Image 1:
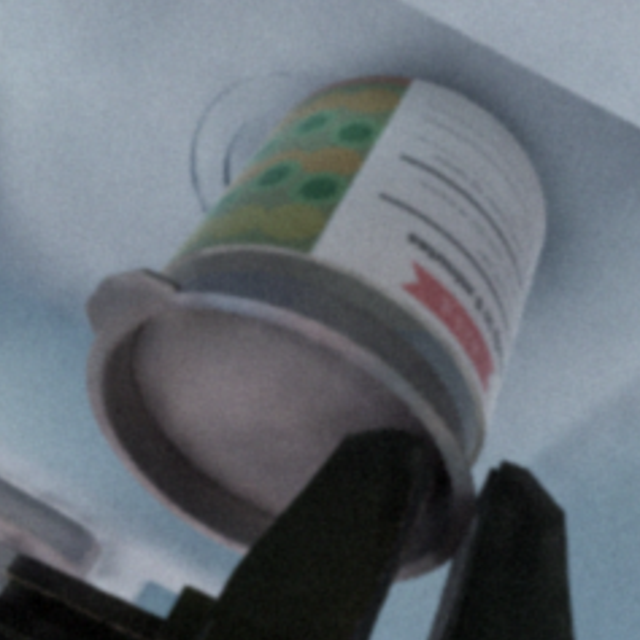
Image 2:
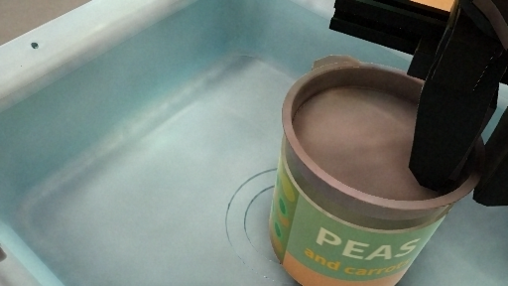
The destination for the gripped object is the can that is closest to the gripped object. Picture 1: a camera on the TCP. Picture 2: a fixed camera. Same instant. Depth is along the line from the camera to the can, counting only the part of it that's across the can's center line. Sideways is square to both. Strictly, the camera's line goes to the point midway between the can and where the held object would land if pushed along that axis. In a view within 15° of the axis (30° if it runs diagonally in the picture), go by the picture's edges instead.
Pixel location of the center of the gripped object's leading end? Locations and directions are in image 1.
(289, 413)

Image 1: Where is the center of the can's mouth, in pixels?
(300, 390)

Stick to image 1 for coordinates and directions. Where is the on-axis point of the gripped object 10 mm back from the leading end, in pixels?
(266, 457)

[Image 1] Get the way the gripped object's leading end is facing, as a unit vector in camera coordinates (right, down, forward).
[0.39, -0.63, 0.67]

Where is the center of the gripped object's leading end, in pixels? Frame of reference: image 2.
(373, 146)

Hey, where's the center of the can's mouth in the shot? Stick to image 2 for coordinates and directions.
(370, 153)

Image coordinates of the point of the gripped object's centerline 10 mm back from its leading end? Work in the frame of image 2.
(382, 125)

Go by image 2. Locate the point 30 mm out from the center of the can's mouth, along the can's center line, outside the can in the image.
(395, 91)

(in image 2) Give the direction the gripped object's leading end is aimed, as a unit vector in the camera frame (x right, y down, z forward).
[-0.10, 0.68, 0.73]

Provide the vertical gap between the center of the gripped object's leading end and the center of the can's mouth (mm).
4.8 mm

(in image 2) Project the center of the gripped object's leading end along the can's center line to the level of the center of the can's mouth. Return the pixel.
(370, 155)

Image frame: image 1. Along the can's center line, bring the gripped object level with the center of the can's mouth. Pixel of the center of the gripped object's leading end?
(299, 393)

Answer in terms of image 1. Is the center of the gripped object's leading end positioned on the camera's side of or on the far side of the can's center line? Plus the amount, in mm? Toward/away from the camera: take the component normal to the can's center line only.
Far side, 0.8 mm

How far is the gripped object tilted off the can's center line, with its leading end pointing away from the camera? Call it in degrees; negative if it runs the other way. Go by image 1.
+4
